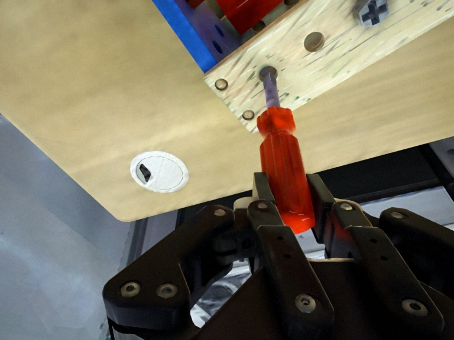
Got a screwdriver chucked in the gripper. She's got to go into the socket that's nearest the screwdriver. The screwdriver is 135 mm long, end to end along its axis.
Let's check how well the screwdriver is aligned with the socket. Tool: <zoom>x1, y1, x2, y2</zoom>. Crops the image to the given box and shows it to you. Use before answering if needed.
<zoom>220, 30, 320, 130</zoom>
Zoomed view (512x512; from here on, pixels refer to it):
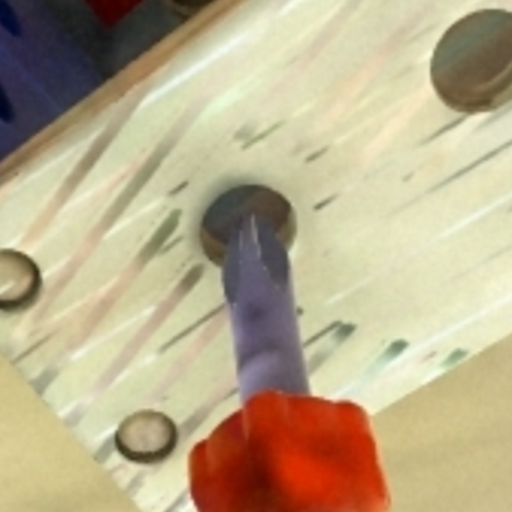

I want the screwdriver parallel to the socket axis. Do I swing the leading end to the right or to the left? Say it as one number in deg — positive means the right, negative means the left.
-1

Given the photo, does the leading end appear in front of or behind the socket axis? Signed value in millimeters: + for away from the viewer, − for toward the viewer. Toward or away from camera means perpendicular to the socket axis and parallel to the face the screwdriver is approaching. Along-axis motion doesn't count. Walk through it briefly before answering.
Leading end at (249, 225), socket at (249, 230)
Gap along the axis ≈ 5.1 mm
Pushed straight in, it lands at (247, 209)
Its miss has a component of 20.8 px toward the viewer
Scale that way ≈ 6.01 px/mm
Offset = 20.8 / 6.01 = 3.5 mm
Final answer: -3.5

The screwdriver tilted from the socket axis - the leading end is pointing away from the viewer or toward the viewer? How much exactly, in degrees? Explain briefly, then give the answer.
Leading end at (249, 225)
50 mm back along its center line: (281, 438)
If it were straight, that would be at (282, 407)
The difference has a component of 31.8 px away from the viewer
At about 6.5 px/mm, that's 31.8 / 6.5 = 4.9 mm
Its rear end leans asin(4.9 / 50) = 6° that way, so its leading end points toward the viewer
Final answer: toward, 6 degrees

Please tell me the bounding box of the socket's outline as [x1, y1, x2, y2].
[201, 185, 296, 273]

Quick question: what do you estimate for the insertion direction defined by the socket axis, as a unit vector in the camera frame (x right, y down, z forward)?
[0.02, -0.69, 0.72]

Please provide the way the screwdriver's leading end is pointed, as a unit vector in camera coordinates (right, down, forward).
[0.01, -0.76, 0.65]
